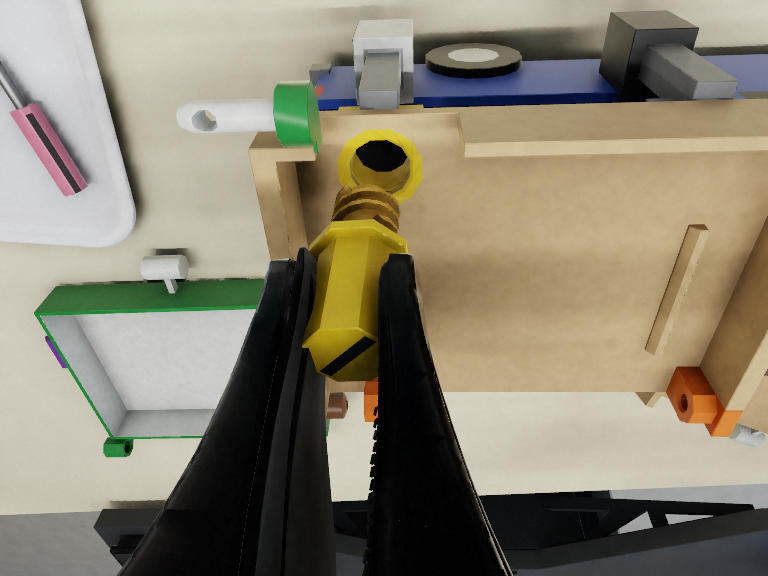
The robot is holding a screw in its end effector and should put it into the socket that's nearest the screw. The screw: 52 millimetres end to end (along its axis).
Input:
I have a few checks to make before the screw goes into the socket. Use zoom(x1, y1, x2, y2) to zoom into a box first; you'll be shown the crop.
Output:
zoom(180, 20, 570, 410)
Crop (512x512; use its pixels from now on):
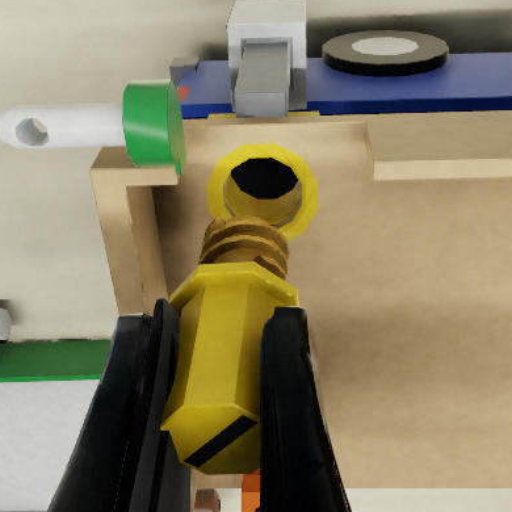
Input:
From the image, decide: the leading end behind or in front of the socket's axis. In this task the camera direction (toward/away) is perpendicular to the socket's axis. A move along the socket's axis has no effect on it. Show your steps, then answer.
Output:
Leading end at (246, 241), socket at (262, 197)
Gap along the axis ≈ 26.5 mm
Pushed straight in, it lands at (253, 188)
Its miss has a component of 8.4 px toward the viewer
Scale that way ≈ 3.81 px/mm
Offset = 8.4 / 3.81 = 2.2 mm
Answer: In front
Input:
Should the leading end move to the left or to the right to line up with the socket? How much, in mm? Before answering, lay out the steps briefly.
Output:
Leading end at (246, 241), socket at (262, 197)
Gap along the axis ≈ 26.5 mm
Pushed straight in, it lands at (253, 188)
Its miss has a component of 10.2 px to the left
Scale that way ≈ 4.12 px/mm
Offset = 10.2 / 4.12 = 2.5 mm
Answer: Right, 2.5 mm
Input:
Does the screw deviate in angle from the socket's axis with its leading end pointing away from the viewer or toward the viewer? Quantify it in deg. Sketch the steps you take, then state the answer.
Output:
If it were straight, the screw would be seen about 29° from end-on
It's seen about 38° from end-on
Its tail end leans 38 - 29 = 9° away from the viewer, so its leading end points toward the viewer
Answer: Toward, 9°
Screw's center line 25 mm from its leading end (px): (235, 324)
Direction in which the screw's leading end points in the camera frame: [0.06, -0.73, 0.68]
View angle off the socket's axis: 26°
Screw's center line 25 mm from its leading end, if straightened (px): (238, 308)
